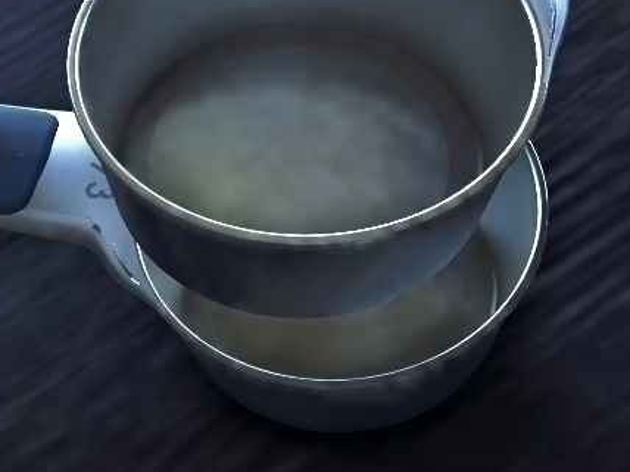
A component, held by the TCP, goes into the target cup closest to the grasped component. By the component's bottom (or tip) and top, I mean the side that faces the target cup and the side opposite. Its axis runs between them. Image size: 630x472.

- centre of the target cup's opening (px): [329, 197]
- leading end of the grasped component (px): [295, 159]
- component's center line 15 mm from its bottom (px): [298, 93]
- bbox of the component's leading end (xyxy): [113, 23, 487, 323]
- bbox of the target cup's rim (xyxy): [137, 49, 538, 376]
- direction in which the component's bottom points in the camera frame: [0.11, 0.53, 0.84]
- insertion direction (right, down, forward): [0.20, 0.52, 0.83]
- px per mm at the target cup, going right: 6.4
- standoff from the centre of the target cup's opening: 14.5 mm
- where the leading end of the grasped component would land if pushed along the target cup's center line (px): [301, 213]
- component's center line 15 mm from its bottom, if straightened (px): [288, 94]
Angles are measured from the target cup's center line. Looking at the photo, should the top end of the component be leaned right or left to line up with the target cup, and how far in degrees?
Left, 5°
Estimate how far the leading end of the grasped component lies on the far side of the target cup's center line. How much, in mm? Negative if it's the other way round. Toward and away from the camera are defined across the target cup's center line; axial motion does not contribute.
-2.5
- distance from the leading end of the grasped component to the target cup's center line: 5.2 mm
